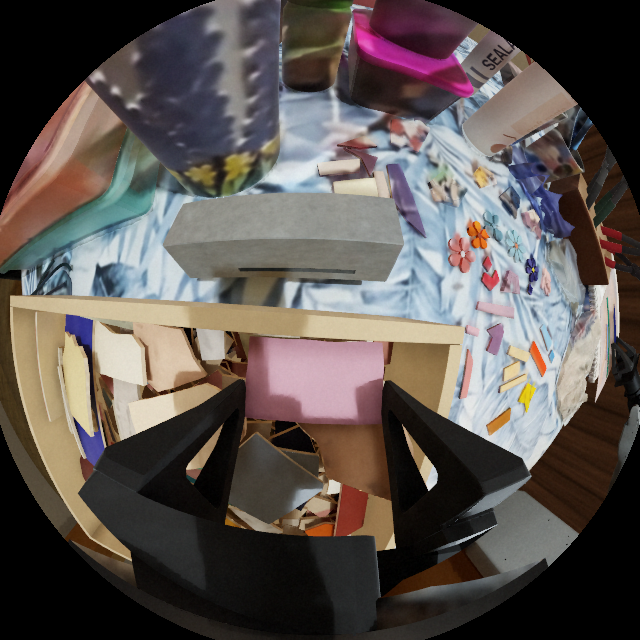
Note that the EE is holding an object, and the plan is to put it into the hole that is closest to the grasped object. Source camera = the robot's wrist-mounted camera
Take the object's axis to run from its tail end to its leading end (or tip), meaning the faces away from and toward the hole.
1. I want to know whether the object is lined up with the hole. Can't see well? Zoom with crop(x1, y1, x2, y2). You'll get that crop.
crop(190, 180, 520, 510)
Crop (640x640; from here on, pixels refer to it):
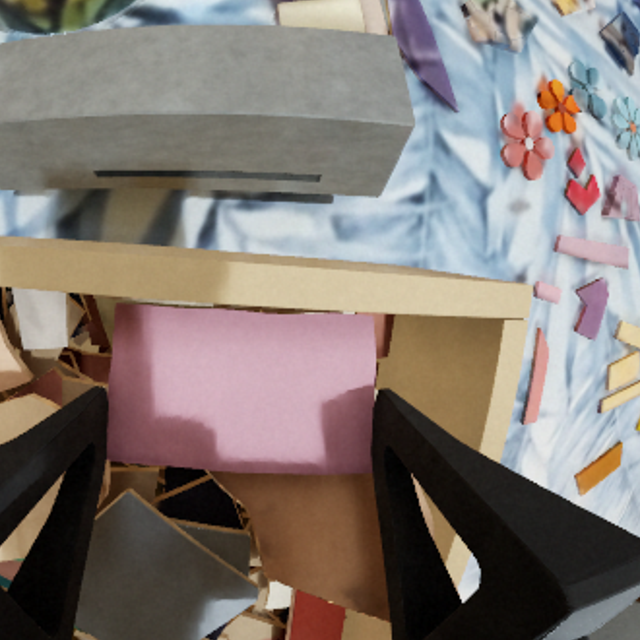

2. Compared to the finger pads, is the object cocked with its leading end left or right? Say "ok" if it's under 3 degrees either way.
ok

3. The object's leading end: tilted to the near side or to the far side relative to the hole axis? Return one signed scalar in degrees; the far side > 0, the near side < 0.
-9

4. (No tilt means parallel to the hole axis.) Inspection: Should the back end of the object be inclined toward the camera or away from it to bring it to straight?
The back end should be inclined 9° toward the camera.

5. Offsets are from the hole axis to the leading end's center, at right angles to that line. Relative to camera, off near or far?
Near

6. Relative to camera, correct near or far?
Far

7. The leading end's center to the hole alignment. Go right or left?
Left

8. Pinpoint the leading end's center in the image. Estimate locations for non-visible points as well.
(244, 309)

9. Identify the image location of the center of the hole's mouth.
(204, 174)

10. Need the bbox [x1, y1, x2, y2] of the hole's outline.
[92, 170, 321, 182]

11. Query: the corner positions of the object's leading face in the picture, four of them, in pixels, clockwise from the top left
(115, 302), (373, 313), (369, 314), (119, 304)

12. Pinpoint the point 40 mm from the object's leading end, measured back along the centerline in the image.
(237, 462)

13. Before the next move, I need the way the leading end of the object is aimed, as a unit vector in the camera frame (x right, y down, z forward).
[0.04, -0.98, 0.20]

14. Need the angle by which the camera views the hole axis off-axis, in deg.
57 degrees

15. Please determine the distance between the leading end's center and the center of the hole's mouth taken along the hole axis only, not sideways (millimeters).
42.2 mm

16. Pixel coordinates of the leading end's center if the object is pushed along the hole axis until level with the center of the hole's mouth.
(251, 173)

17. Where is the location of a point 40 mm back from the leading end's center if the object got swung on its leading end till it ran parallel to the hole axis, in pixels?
(236, 465)
